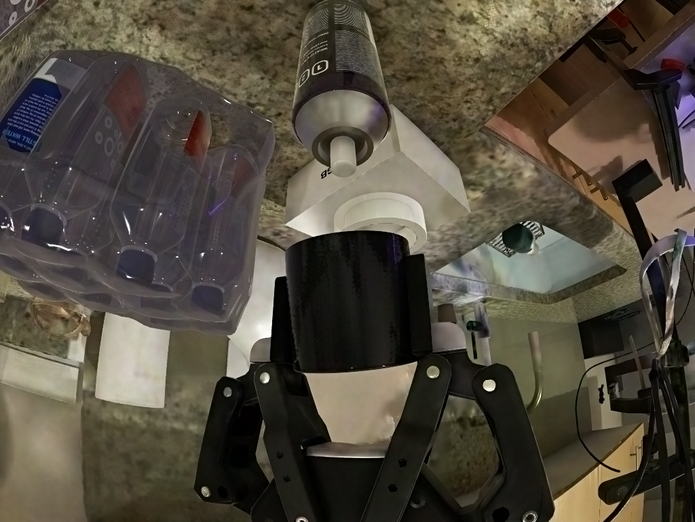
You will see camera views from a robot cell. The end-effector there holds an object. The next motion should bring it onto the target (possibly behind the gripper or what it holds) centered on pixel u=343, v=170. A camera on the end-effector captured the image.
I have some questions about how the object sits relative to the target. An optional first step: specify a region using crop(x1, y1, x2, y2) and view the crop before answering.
crop(170, 110, 450, 390)
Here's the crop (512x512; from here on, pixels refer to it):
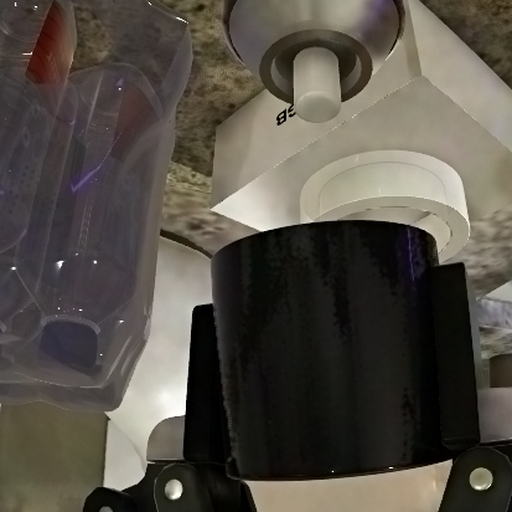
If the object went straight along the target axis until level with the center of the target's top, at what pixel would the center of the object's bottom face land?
(319, 130)
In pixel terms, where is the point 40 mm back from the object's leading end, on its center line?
(340, 433)
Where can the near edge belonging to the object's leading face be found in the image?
(324, 220)
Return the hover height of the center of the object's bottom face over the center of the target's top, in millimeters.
37.1 mm
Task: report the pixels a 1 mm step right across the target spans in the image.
4.0
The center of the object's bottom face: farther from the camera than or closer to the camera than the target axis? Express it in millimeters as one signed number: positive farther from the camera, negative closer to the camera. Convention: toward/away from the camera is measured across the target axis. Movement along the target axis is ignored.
8.2
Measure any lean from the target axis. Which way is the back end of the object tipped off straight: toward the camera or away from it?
The back end is tipped away from the camera.
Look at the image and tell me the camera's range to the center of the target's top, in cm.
15.1 cm
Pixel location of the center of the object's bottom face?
(323, 257)
